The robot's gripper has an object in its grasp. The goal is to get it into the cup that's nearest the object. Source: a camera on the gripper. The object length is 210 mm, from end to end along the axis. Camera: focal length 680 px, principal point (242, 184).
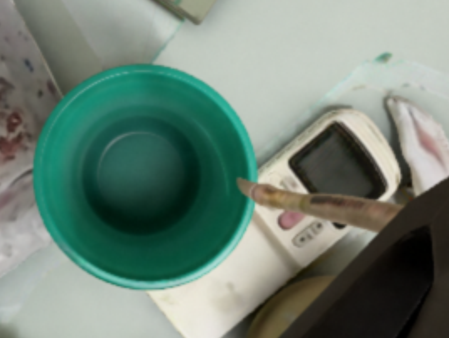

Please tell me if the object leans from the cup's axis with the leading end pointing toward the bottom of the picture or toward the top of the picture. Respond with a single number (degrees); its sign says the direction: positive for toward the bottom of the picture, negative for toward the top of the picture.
-1

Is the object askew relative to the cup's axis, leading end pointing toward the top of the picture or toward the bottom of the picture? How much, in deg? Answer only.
1 deg up

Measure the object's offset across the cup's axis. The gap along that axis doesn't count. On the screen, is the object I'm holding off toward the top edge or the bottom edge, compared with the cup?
bottom

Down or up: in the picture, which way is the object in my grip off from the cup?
down
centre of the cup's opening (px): (147, 178)
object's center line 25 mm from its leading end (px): (250, 187)
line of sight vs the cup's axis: 1 deg
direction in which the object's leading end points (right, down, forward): [-0.15, -0.04, 0.99]

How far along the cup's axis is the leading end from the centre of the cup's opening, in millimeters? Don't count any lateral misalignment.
Hard to tell when looking along the axis: probably 0 to 17 mm. A side view would settle it.
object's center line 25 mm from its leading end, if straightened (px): (250, 185)
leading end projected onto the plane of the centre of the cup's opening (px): (234, 183)
